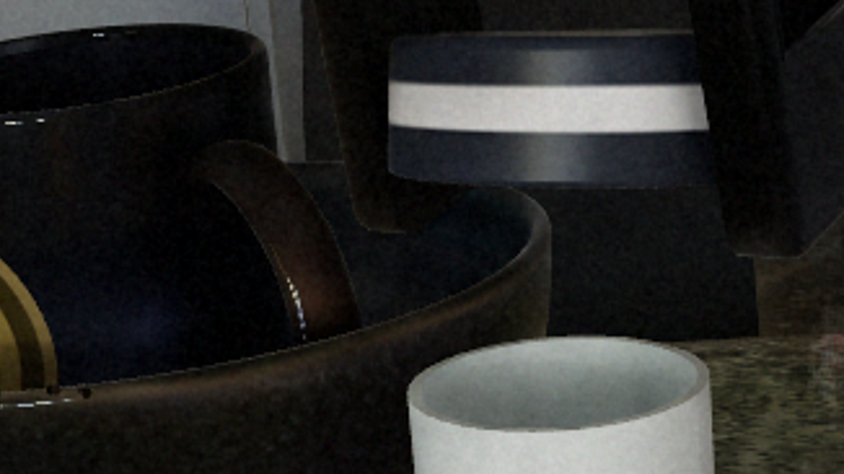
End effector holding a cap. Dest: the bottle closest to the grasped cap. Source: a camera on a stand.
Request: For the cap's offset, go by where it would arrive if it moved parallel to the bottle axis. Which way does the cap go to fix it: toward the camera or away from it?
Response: Toward the camera, 2.8 mm.
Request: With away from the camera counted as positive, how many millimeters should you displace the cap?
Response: -2.8 mm
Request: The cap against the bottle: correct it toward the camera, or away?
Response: toward the camera
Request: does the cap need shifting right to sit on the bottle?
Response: no
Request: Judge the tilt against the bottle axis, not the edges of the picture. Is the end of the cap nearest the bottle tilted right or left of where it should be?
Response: left
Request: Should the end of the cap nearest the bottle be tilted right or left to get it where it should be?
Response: right
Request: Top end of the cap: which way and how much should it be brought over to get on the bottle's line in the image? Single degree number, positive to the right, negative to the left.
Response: -5°
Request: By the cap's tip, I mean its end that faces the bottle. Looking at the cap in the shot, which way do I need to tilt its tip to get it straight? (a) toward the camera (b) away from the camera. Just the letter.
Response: b
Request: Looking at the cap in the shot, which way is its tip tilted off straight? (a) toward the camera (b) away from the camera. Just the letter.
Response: a
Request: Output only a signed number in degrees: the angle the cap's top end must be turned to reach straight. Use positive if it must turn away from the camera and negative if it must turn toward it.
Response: -8
